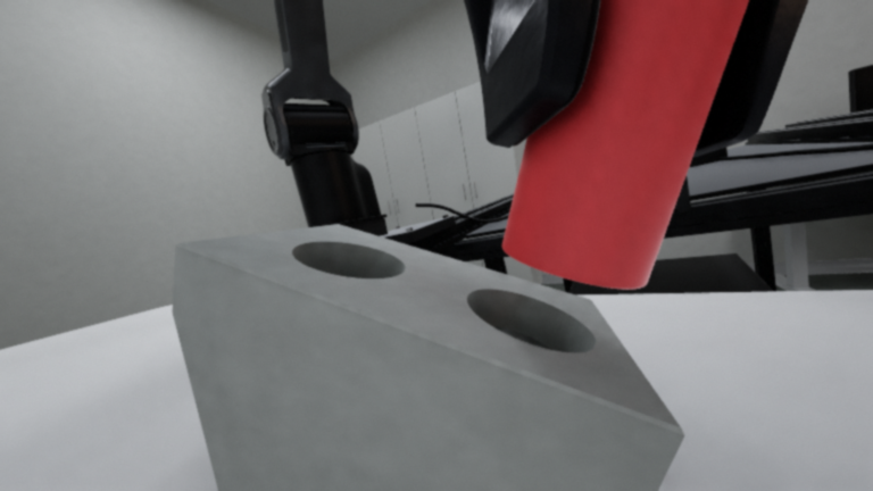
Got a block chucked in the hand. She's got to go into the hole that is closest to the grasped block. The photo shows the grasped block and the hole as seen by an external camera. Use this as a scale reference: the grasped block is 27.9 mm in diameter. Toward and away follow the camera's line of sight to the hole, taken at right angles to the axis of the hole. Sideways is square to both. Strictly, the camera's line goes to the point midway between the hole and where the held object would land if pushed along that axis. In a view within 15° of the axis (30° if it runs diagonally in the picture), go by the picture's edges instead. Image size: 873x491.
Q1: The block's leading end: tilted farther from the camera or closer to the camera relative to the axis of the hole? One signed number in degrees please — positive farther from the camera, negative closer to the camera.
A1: 3
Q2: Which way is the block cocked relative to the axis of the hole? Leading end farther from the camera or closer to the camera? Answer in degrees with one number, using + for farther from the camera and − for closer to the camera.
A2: 3
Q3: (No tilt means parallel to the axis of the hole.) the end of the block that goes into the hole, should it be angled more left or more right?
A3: left
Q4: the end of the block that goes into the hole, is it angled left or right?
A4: right
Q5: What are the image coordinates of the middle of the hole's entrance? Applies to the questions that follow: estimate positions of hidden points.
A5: (528, 315)
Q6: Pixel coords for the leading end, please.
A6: (567, 263)
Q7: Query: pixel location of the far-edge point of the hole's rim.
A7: (535, 298)
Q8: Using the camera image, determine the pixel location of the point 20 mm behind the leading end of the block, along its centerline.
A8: (596, 165)
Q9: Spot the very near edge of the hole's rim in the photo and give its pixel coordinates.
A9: (517, 339)
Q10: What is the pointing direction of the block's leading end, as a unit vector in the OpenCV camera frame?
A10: [-0.17, 0.96, 0.24]
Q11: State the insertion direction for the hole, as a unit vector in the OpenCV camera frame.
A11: [-0.23, 0.95, 0.21]
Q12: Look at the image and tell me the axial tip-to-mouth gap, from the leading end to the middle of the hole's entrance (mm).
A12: 14
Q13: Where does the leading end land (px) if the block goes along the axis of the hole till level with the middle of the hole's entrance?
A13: (546, 325)
